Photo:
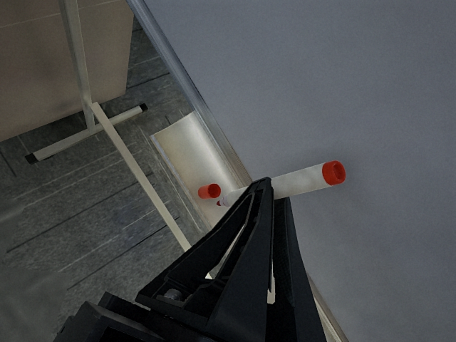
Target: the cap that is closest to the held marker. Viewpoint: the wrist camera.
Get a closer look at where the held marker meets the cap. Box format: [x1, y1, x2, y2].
[190, 160, 290, 260]
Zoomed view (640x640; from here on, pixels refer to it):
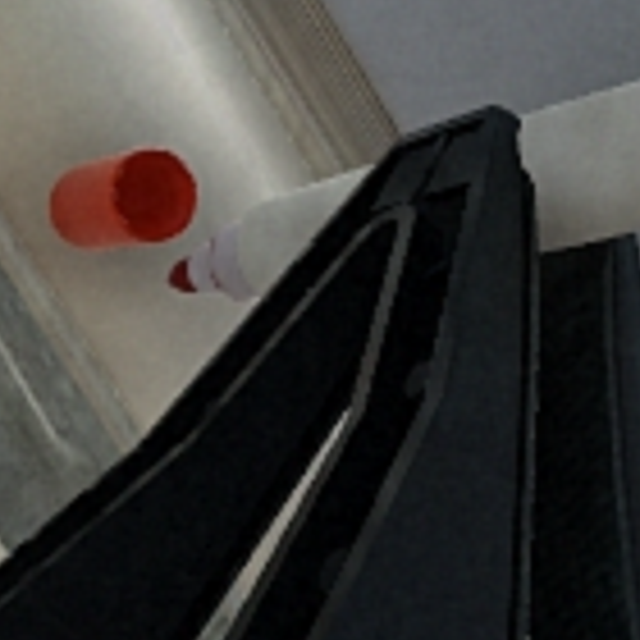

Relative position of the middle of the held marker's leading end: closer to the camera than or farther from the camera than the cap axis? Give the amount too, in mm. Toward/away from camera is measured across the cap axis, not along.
1 mm farther

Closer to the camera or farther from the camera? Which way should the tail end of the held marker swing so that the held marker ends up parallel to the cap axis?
closer

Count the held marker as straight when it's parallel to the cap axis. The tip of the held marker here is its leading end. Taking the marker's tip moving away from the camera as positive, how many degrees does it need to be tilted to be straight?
11°

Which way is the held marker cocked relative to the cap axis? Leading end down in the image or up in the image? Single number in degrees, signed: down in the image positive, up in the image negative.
6

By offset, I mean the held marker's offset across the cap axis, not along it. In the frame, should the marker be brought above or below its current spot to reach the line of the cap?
Above

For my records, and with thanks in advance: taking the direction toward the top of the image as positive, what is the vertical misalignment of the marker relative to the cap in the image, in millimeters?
-9 mm

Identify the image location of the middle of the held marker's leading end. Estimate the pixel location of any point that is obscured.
(172, 279)

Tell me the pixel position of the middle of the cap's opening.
(154, 195)

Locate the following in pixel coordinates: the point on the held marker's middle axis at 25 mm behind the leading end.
(307, 244)

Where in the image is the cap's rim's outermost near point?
(115, 198)

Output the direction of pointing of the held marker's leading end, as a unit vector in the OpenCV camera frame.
[-0.56, 0.24, 0.79]

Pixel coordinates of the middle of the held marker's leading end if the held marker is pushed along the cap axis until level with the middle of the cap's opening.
(168, 280)

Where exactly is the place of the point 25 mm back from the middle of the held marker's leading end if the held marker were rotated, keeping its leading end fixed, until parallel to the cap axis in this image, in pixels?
(267, 276)

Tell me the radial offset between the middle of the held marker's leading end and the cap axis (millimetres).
10
